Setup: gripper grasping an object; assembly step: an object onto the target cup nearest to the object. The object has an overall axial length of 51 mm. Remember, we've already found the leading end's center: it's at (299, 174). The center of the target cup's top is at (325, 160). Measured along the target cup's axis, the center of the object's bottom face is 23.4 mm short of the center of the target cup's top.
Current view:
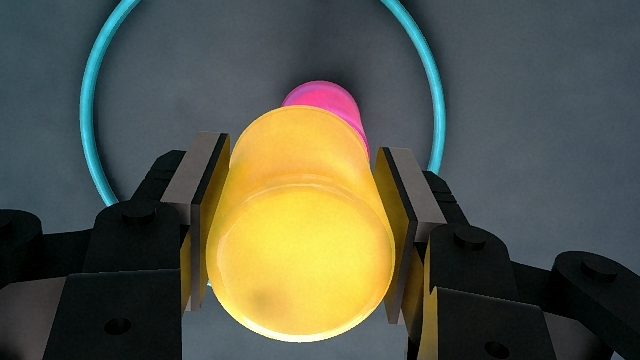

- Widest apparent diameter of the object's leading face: 140 px
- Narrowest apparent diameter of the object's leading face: 132 px
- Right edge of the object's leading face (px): (369, 168)
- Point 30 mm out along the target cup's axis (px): (330, 194)
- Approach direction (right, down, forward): [-0.03, -0.32, 0.95]
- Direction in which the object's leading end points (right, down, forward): [-0.04, -0.33, 0.94]
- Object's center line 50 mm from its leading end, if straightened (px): (299, 261)
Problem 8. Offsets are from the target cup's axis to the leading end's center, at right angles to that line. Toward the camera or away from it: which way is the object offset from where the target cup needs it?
Toward
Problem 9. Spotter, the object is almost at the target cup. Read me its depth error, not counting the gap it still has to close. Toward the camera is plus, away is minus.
+3.9 mm
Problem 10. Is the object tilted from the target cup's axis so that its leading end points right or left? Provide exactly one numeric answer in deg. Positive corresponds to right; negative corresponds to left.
0
